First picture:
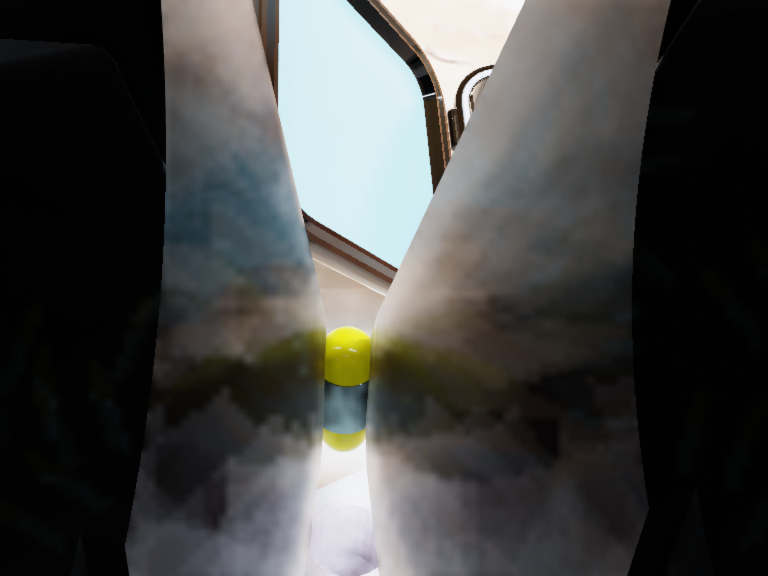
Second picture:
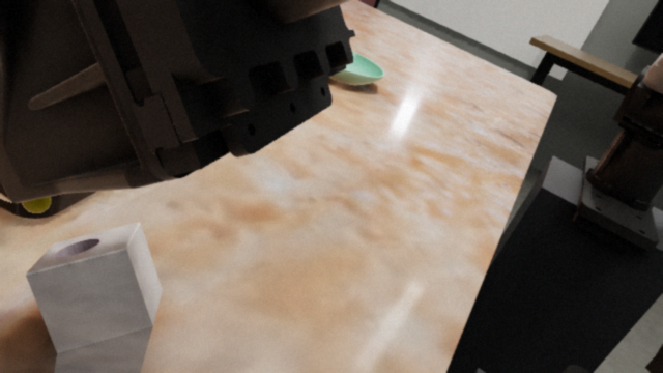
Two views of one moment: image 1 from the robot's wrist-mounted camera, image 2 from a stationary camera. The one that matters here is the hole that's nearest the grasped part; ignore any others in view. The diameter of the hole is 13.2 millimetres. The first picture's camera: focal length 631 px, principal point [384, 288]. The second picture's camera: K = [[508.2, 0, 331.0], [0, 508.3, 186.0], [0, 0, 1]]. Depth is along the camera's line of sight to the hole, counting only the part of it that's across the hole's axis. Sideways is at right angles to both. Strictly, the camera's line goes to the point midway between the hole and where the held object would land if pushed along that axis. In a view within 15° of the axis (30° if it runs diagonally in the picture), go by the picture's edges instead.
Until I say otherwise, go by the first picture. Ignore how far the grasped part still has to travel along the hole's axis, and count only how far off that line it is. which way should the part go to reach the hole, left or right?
right
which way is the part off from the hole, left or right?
left
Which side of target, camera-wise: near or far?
Far.
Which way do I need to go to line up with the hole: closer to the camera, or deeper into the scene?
Closer to the camera.
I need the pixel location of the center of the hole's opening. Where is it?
[348, 538]
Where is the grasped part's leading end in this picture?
[342, 444]
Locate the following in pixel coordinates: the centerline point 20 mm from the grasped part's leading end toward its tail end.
[348, 342]
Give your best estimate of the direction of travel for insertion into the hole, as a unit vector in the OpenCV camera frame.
[-0.09, 0.85, 0.52]
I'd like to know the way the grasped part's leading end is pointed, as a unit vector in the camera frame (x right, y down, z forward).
[-0.07, 0.85, 0.52]
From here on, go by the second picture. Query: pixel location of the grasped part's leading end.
[41, 212]
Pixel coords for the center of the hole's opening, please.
[77, 247]
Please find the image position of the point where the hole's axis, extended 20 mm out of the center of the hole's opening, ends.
[55, 187]
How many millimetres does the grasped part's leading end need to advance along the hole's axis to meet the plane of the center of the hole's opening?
13.2 mm
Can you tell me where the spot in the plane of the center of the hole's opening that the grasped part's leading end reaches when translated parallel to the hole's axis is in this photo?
[56, 251]
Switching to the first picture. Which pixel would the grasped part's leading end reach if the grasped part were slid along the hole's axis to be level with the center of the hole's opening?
[338, 500]
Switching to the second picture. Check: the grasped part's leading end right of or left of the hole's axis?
left
